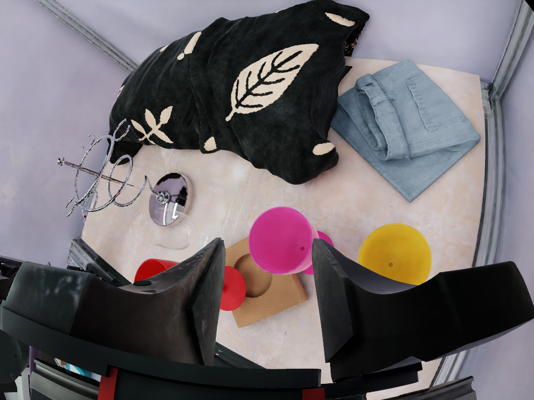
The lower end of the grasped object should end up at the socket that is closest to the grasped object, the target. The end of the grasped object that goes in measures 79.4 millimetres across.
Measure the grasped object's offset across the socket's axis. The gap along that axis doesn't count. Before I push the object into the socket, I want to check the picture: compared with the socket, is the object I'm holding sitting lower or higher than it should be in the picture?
lower

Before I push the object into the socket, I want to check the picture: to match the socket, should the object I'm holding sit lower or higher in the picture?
higher

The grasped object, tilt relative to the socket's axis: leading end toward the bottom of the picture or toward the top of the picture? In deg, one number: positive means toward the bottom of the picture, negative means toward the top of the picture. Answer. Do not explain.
-1

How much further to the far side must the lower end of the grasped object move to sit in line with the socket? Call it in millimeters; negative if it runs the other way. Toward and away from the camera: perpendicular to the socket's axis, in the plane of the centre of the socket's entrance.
-31.6

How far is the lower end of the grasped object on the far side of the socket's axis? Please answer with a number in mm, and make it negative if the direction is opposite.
31.6

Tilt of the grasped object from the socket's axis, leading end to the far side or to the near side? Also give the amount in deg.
near side, 2 degrees

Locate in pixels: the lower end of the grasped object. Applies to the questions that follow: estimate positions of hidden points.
(226, 288)

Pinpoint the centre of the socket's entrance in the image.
(251, 275)

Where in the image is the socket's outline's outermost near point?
(272, 274)

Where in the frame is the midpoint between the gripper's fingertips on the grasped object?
(179, 317)

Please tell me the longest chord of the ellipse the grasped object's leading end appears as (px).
45 px

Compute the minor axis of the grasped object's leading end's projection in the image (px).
37 px

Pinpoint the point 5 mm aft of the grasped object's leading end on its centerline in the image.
(225, 288)

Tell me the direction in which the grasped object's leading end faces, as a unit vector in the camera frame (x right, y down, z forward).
[0.44, 0.25, 0.86]

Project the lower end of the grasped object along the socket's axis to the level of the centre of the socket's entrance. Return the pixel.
(236, 288)
